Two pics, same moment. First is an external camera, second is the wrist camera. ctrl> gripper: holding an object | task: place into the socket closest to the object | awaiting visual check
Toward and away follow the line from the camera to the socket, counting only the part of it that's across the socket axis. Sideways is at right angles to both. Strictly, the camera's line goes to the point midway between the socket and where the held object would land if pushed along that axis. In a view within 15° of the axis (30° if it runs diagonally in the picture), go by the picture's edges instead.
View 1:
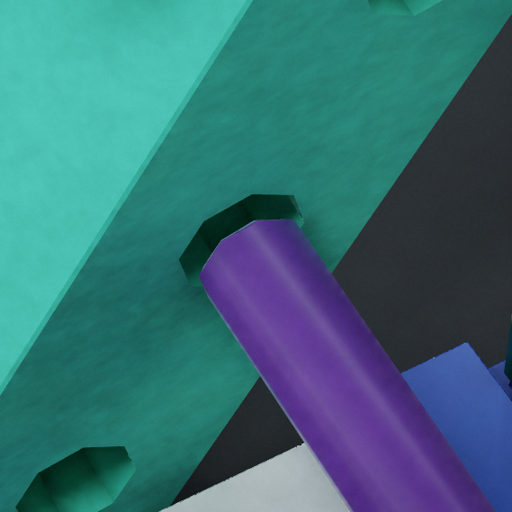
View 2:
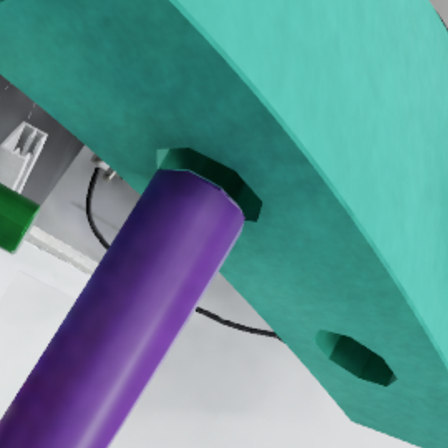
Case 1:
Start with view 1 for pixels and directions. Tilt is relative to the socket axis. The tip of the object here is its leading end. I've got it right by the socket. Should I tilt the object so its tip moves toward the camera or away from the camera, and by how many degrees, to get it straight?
Tip away from the camera, 2.3°

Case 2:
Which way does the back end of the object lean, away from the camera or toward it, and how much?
Away from the camera, 2.3 degrees.

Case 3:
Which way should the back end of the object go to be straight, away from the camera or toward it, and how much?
Toward the camera, 2.3 degrees.

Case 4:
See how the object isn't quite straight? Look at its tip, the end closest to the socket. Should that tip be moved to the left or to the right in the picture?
Right

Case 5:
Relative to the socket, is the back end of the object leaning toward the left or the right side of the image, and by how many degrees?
Toward the right side, 1.8 degrees
